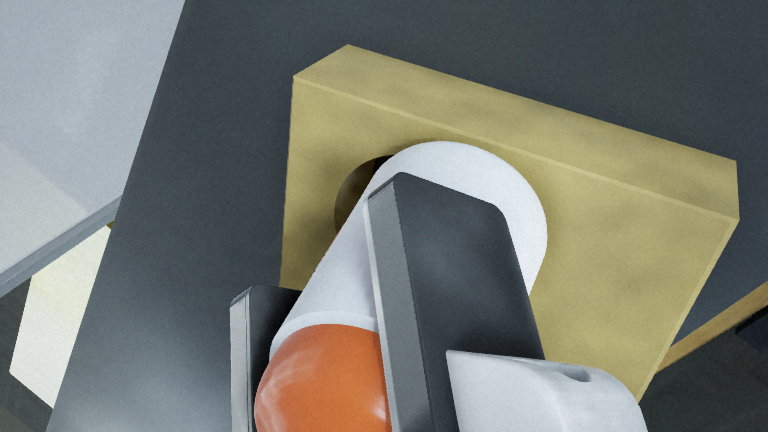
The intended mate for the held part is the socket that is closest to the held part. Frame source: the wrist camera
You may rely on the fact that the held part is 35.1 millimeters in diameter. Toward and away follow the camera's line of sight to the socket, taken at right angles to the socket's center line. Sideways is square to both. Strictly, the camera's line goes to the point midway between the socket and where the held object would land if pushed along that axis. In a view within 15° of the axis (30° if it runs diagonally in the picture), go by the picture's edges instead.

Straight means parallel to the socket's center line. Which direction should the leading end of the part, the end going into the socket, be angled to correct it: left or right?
right

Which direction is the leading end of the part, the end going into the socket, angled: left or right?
left

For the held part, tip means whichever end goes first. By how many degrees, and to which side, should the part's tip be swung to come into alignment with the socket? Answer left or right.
5 degrees, right

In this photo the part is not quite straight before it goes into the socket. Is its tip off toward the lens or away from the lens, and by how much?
Toward the lens, 2°

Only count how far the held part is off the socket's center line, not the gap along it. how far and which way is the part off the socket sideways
4.9 mm right

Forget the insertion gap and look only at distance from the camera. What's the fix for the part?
Move it away from the camera.

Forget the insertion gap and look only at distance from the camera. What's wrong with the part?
Too close to the camera.

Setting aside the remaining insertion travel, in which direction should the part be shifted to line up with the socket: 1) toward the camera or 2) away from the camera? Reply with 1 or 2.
2
